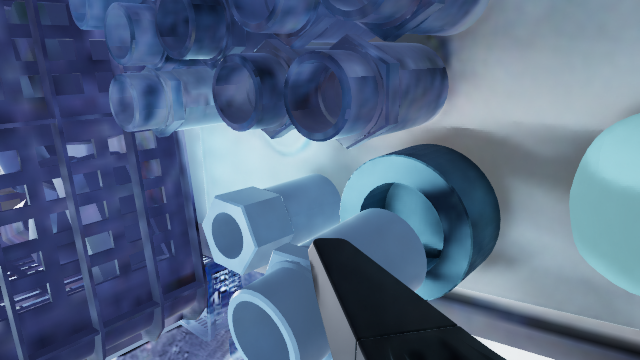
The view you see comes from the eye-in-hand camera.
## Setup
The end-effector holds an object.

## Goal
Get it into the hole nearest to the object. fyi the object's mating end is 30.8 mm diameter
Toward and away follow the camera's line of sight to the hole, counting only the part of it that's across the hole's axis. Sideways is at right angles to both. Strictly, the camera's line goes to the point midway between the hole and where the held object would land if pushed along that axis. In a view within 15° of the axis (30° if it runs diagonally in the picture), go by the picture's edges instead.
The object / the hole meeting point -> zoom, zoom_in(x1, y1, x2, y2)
zoom_in(220, 80, 500, 360)
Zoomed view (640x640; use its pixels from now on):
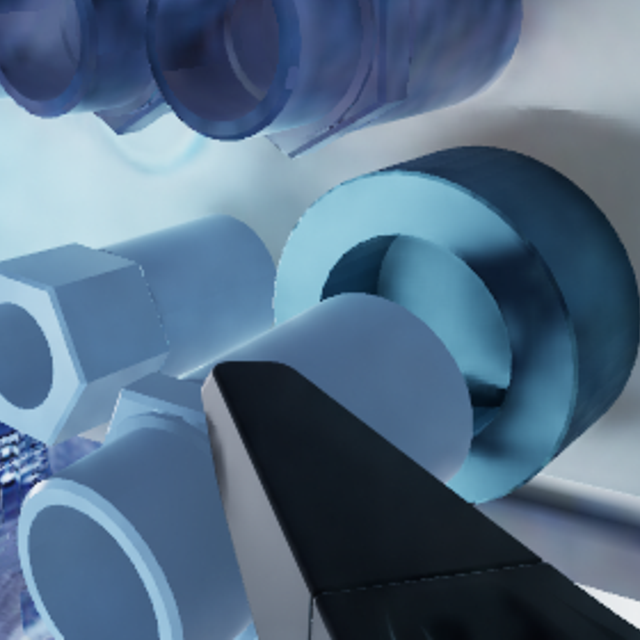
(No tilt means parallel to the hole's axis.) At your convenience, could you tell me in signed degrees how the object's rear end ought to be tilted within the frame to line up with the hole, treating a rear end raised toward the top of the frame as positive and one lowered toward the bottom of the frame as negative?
+3°
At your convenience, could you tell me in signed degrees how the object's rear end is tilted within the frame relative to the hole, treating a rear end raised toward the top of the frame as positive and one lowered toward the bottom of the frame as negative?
-3°
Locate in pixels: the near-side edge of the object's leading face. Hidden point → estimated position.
(454, 350)
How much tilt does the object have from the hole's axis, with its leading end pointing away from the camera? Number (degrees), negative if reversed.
-3
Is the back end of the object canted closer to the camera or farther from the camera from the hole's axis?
farther
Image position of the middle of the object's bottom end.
(379, 392)
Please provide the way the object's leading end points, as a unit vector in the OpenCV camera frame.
[0.65, -0.27, 0.70]
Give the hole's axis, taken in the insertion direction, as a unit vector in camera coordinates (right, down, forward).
[0.65, -0.21, 0.73]
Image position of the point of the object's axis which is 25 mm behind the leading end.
(270, 468)
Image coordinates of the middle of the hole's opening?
(408, 342)
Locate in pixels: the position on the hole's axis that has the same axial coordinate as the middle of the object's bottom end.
(364, 366)
